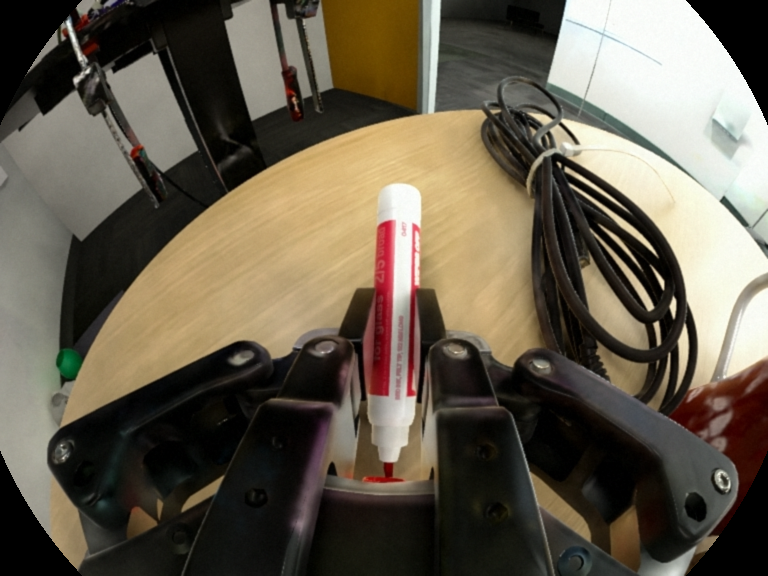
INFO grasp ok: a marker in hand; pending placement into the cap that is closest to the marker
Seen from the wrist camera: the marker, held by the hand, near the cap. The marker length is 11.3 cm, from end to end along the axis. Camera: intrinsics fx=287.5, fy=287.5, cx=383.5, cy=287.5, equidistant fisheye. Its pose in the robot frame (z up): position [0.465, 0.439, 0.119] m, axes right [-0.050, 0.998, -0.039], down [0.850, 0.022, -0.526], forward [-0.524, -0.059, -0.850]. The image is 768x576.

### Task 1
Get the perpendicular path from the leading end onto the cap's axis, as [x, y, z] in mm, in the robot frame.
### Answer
[0.0, -1.3, 0.4]
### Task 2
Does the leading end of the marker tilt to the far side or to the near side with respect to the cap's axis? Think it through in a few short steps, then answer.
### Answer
If it were straight, the marker would be seen about 84° from end-on
It's seen about 69° from end-on
Its back end leans 84 - 69 = 15° to the near side, so its leading end points to the far side
=> Far side
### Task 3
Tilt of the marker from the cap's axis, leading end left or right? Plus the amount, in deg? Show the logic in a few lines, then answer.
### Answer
Leading end at (388, 476)
50 mm back along its center line: (394, 342)
If it were straight, that would be at (392, 349)
The difference has a component of 1.2 px right
At about 2.63 px/mm, that's 1.2 / 2.63 = 0.5 mm
Its back end leans asin(0.5 / 50) = 1° that way, so its leading end points left
=> Left, 1°
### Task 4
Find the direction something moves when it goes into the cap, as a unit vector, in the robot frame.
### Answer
[1.00, 0.01, 0.00]
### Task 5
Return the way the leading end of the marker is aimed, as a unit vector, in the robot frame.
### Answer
[0.97, -0.01, -0.26]
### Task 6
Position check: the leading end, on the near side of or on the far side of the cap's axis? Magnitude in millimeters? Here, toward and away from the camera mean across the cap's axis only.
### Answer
Hard to tell from this view: probably between 11.0 mm to the near side and 3.0 mm to the far side. A closer look or another angle would help.
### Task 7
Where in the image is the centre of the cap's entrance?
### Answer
(384, 479)
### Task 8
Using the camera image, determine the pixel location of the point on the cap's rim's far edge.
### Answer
(384, 477)
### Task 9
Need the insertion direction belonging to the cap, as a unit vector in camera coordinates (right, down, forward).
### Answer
[-0.04, 0.85, -0.52]
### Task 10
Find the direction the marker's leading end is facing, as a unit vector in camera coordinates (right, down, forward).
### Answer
[-0.05, 0.96, -0.29]
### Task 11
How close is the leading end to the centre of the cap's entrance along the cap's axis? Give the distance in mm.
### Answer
1.4 mm
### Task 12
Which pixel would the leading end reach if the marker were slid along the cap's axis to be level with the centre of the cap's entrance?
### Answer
(388, 479)
